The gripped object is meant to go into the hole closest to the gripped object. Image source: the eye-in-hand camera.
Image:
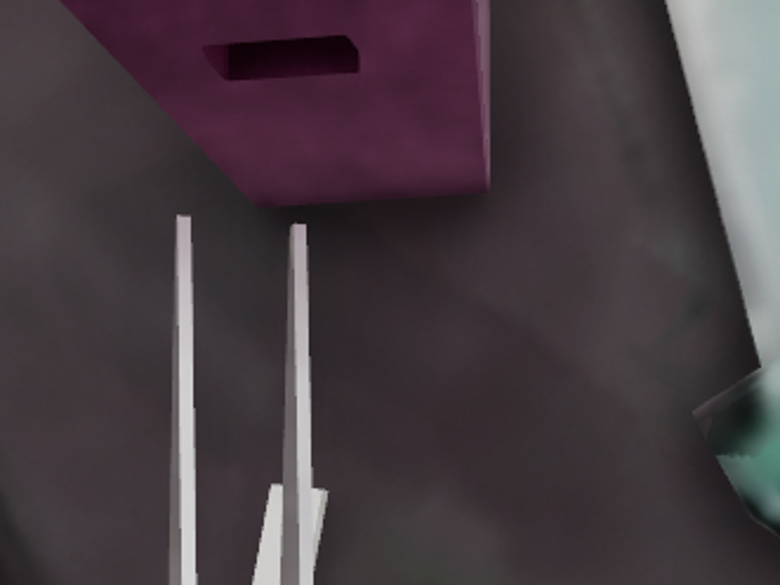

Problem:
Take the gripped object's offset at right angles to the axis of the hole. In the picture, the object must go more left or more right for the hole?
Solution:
More right
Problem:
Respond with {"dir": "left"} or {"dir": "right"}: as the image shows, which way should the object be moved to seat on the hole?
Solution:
{"dir": "right"}
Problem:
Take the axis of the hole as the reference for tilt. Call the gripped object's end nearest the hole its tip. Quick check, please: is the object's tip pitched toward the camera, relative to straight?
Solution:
No
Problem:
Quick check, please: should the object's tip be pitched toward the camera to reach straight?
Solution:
Yes
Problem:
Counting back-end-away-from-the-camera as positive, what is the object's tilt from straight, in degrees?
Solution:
-6.0 degrees
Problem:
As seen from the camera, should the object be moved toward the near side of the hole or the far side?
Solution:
near
